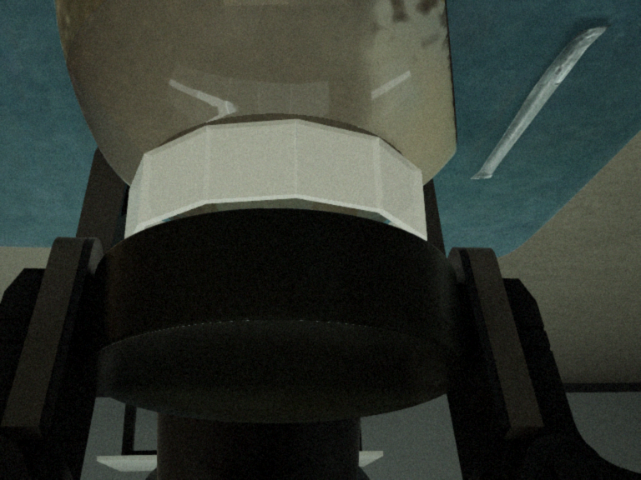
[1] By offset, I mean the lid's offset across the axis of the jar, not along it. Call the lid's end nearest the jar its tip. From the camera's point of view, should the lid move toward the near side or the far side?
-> Toward the far side.

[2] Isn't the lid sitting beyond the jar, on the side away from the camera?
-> No

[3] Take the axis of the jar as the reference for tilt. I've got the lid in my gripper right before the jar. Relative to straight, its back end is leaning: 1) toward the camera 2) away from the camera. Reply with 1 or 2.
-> 1

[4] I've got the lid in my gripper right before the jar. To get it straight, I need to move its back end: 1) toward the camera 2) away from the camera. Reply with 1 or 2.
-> 2
